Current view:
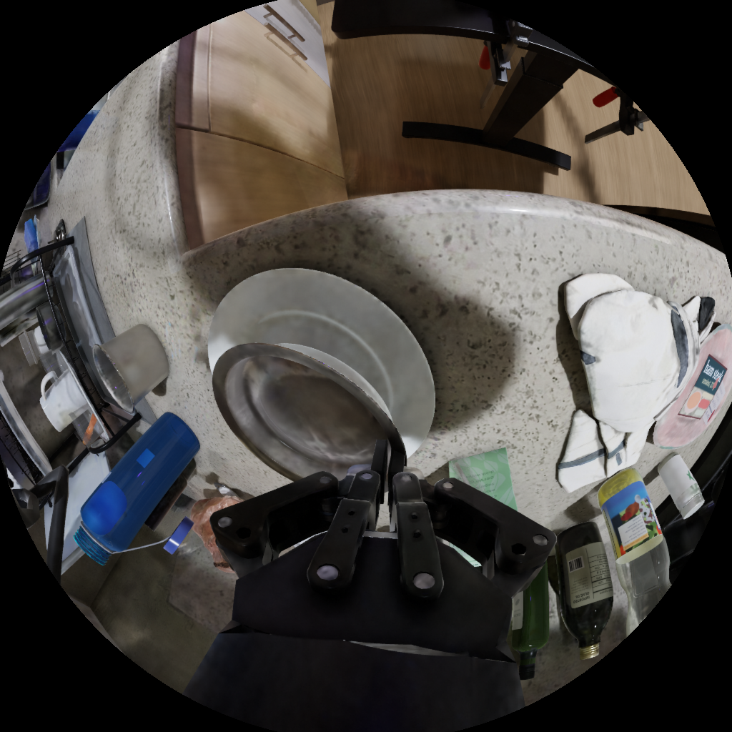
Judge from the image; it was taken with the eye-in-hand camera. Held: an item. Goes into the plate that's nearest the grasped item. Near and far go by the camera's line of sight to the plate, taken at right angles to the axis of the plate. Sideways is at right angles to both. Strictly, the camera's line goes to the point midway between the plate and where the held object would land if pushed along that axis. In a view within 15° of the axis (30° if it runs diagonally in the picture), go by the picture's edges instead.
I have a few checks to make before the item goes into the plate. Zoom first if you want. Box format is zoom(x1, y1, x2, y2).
zoom(130, 60, 580, 510)
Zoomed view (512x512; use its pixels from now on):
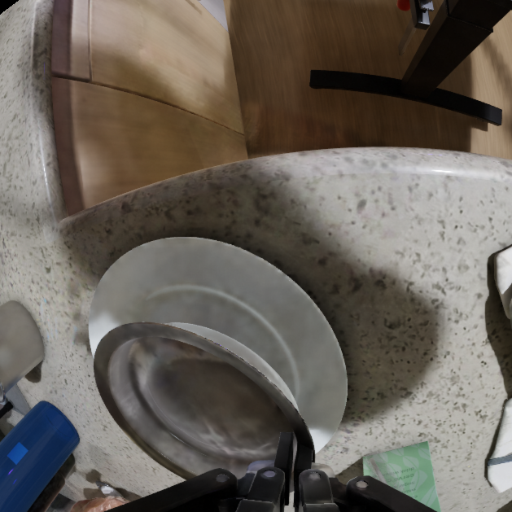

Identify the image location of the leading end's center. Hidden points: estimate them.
[208, 403]

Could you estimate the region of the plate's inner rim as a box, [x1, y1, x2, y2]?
[92, 247, 330, 465]

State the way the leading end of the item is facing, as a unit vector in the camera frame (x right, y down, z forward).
[0.28, -0.55, 0.78]

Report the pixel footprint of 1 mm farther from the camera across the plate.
0.9

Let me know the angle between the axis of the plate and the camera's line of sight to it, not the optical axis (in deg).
46°

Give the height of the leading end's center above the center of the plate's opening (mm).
37.0 mm

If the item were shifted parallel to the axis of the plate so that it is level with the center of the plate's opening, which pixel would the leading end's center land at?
[227, 369]

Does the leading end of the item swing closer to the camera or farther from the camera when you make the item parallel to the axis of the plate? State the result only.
farther

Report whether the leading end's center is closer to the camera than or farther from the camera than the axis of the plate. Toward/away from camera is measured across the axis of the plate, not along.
closer

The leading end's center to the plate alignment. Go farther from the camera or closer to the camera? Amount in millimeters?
farther, 28.8 mm

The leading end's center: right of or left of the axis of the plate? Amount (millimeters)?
right, 16.0 mm

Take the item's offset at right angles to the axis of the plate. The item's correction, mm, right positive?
-16.0 mm

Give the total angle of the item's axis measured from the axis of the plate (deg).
5°
